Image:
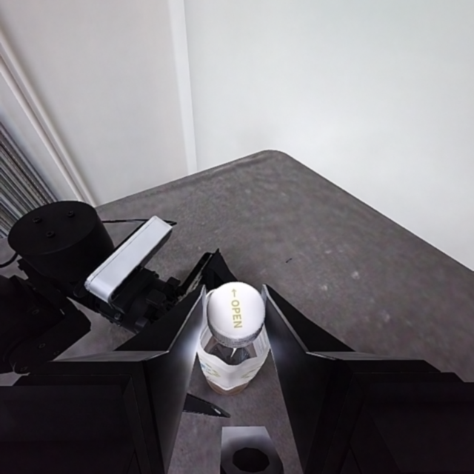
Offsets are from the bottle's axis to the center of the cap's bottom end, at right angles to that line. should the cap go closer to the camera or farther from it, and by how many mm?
farther from the camera, 12.5 mm
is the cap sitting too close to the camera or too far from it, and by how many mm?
too close to the camera, 12.5 mm
